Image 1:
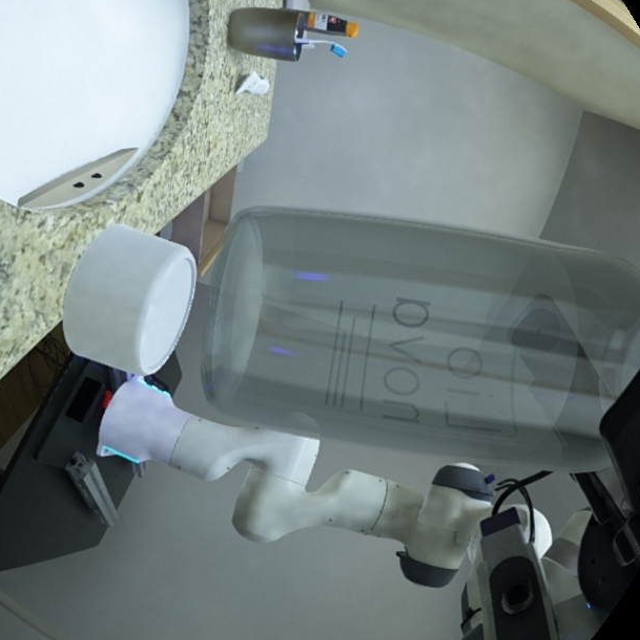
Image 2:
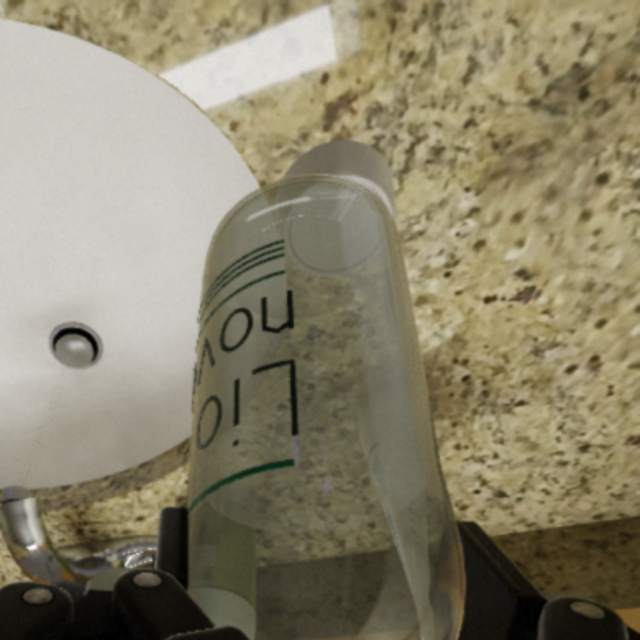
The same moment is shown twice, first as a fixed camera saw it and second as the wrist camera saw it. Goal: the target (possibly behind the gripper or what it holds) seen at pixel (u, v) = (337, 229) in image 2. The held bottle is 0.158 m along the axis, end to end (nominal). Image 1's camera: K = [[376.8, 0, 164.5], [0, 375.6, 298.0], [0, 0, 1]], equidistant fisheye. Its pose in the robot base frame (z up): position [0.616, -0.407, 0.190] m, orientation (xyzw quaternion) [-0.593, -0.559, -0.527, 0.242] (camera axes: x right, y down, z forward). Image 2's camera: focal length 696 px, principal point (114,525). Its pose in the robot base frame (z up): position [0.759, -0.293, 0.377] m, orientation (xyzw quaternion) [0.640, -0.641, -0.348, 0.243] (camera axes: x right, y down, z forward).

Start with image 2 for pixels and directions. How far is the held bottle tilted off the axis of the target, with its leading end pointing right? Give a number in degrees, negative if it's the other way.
1
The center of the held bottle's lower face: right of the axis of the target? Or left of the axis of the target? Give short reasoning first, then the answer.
Leading end at (298,256), target at (337,229)
Gap along the axis ≈ 12.8 mm
Pushed straight on, it lands at (297,235)
Its miss has a component of 40.8 px left
Scale that way ≈ 3.44 px/mm
Offset = 40.8 / 3.44 = 11.9 mm
Answer: left
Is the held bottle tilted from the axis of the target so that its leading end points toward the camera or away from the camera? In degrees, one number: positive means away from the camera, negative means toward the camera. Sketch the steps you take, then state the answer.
If it were straight, the held bottle would be seen about 29° from end-on
It's seen about 39° from end-on
Its tail end leans 39 - 29 = 10° away from the camera, so its leading end points toward the camera
Answer: -10
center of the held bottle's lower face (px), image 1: (234,309)
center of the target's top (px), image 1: (171,314)
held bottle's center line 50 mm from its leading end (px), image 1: (421,337)
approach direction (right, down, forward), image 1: [-0.90, -0.30, 0.33]
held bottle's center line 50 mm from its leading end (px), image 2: (305,383)
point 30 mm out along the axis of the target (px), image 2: (345,281)
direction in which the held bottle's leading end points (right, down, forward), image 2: [0.10, -0.86, 0.49]
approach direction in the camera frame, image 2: [0.13, -0.76, 0.64]
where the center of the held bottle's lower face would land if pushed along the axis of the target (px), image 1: (189,295)
